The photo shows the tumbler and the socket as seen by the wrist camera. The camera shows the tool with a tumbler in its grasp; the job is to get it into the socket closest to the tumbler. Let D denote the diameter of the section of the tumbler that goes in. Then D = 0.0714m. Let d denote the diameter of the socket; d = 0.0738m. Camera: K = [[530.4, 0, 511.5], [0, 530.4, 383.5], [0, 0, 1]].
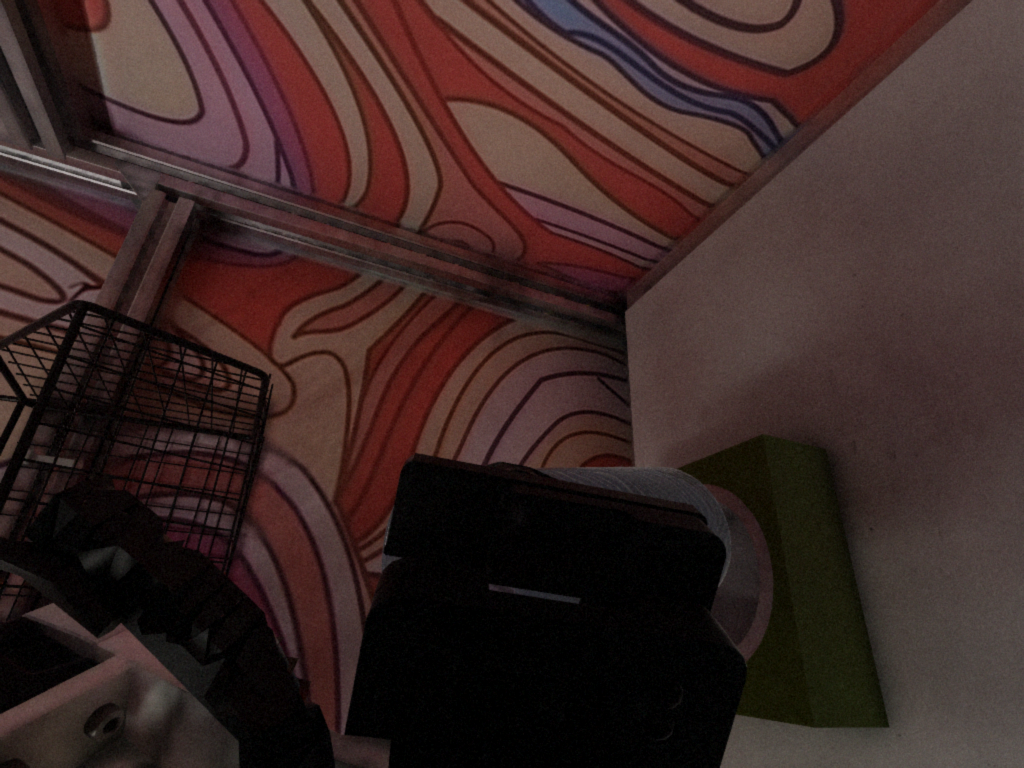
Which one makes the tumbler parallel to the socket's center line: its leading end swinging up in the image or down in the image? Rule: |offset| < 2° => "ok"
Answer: Down
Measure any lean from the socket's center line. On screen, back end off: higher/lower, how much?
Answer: Lower, 13°
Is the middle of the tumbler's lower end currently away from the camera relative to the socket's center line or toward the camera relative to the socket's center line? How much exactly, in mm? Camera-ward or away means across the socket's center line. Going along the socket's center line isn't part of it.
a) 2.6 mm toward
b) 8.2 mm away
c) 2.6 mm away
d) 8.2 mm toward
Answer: b
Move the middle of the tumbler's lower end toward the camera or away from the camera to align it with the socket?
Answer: Toward
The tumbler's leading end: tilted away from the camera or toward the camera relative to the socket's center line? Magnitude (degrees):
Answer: Away, 20°
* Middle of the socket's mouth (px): (700, 573)
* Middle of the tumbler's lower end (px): (668, 533)
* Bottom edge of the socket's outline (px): (698, 654)
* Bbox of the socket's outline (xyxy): [654, 498, 759, 656]
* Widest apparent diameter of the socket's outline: 159 px
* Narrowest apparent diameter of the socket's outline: 104 px
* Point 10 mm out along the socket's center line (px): (684, 571)
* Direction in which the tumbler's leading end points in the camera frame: [0.74, 0.04, 0.67]
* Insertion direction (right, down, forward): [0.92, 0.21, 0.33]
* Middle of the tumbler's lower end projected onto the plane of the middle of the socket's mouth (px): (690, 536)
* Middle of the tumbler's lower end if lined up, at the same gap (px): (677, 570)
